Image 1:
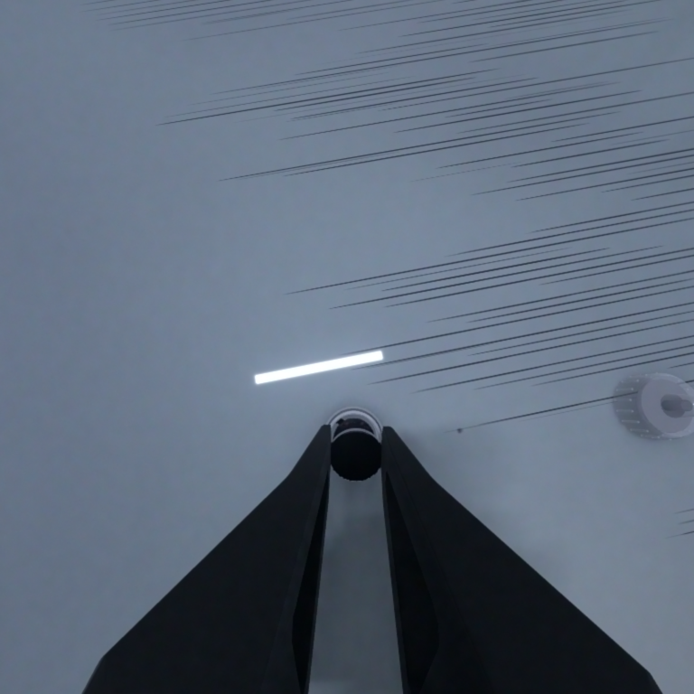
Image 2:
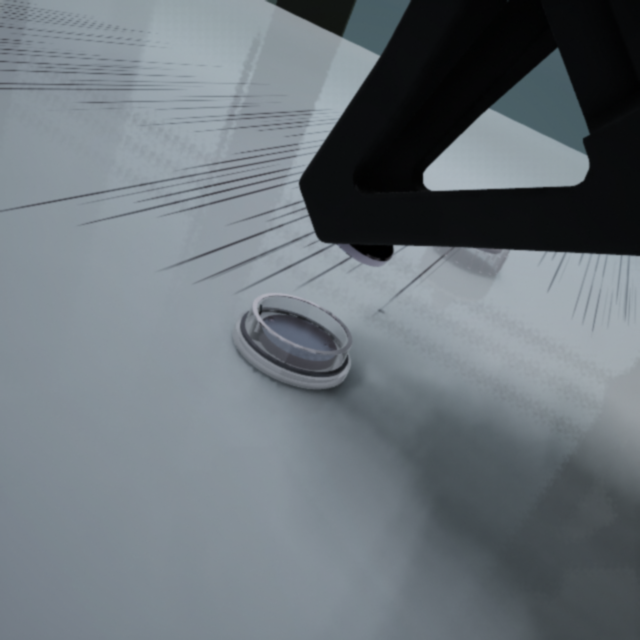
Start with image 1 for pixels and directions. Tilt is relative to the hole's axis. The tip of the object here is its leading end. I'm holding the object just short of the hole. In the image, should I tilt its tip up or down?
Down
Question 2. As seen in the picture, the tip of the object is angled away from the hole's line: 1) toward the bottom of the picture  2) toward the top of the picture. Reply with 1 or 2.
2
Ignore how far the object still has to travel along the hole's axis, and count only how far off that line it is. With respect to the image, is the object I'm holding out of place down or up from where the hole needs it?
down
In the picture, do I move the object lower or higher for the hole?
Move it higher in the picture.
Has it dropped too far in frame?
Yes
